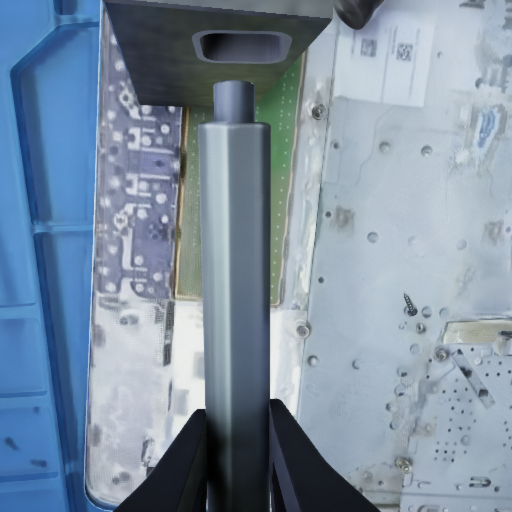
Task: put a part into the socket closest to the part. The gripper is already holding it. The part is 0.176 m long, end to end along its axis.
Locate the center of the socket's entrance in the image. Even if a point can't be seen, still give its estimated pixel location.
[241, 48]

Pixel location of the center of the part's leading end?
[234, 85]

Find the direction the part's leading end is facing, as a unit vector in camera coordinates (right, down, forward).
[0.00, -0.99, -0.16]

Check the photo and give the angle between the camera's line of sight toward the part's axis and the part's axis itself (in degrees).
77°

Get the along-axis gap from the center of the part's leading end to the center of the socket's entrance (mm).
8.2 mm

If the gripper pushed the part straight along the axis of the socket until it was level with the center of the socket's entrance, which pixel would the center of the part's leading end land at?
[234, 48]

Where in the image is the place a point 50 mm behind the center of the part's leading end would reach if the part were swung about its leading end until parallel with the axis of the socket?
[235, 292]

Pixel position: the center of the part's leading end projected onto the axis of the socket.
[242, 85]

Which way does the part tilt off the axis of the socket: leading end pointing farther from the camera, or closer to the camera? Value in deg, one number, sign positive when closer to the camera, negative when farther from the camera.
+1

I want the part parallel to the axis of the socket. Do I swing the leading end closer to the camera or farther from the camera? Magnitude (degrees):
farther, 1°

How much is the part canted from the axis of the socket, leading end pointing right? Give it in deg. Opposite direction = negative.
0

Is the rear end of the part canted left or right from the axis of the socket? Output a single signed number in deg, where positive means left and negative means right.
0
